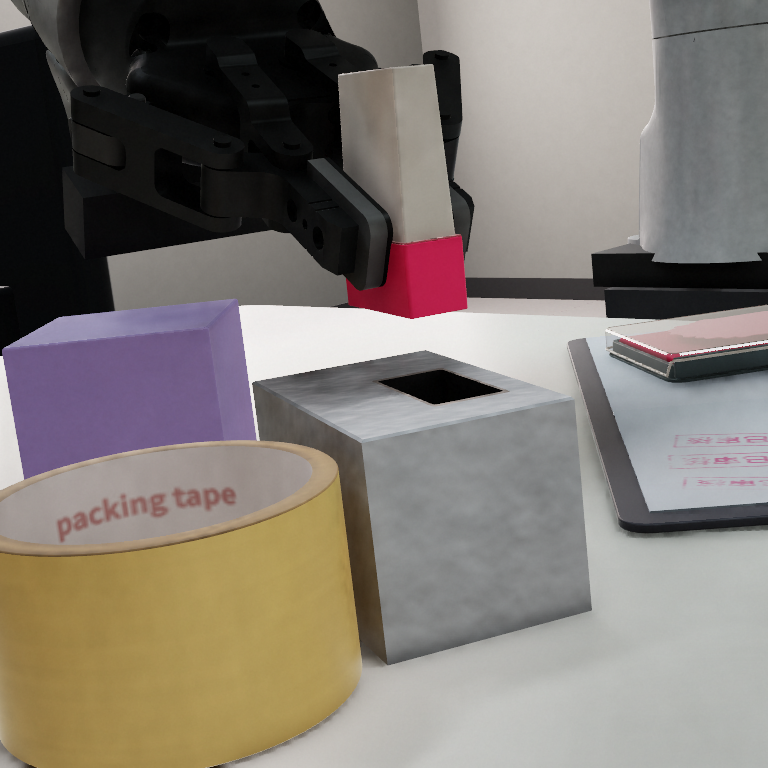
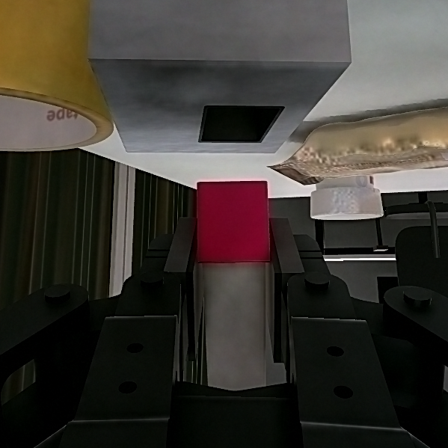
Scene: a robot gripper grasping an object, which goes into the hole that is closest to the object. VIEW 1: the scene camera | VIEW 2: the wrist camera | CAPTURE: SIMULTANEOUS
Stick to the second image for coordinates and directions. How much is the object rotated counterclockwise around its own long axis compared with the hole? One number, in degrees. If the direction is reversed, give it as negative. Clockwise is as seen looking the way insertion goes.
6
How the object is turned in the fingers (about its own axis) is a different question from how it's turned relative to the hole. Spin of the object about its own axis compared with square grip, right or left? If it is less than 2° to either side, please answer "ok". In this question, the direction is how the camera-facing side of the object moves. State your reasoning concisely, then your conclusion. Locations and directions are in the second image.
Across its leading end, its midline runs from (200, 190) to (263, 189)
Square in the fingers, that would run from (200, 190) to (263, 189)
So it's rolled about 0°
So: ok
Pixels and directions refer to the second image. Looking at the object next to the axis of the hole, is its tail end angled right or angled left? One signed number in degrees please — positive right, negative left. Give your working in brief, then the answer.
Leading end at (232, 190)
30 mm back along its center line: (234, 302)
If it were straight, that would be at (234, 302)
The difference has a component of 0.7 px right
At about 3.76 px/mm, that's 0.7 / 3.76 = 0.2 mm
Its tail end leans asin(0.2 / 30) = 0° that way
So: 0
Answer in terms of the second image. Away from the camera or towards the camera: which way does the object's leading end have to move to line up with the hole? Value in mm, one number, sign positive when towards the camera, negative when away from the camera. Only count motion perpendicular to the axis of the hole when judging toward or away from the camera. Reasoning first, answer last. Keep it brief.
The second image: leading end at (232, 190), hole at (236, 126)
The first image: leading end at (406, 306), hole at (437, 386)
Let g be the gap along the axis, d the offset away from the second image's camera, and s the offset to the right in the second image
s ≈ -1.6 mm
In the second image it looks 17.7 mm out along the axis: 0.97 g + 0.25 d = 17.7
In the first image it looks -6.3 mm across the axis (right is positive): 0.48 d + 0.88 s = -6.3
Solving: g = 20.9 mm, d = -10.2 mm
So: -10.2
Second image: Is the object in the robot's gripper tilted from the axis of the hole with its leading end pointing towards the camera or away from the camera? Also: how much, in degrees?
1° towards
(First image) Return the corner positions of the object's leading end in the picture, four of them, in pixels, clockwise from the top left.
(347, 305), (401, 295), (469, 308), (411, 319)
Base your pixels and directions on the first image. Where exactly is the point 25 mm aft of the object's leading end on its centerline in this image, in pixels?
(397, 214)
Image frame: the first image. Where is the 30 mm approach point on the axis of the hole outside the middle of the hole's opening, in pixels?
(426, 275)
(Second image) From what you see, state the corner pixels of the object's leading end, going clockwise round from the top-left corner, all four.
(196, 181), (267, 180), (260, 197), (204, 198)
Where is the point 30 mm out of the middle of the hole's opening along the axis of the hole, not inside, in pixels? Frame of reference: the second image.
(238, 225)
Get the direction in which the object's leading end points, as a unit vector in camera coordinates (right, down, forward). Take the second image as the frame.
[-0.01, -0.97, 0.22]
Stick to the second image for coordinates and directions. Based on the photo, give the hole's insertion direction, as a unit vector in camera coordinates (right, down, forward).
[0.00, -0.97, 0.24]
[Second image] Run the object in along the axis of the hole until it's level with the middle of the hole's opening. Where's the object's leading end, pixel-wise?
(230, 117)
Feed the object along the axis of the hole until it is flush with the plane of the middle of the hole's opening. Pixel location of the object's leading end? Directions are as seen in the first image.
(414, 382)
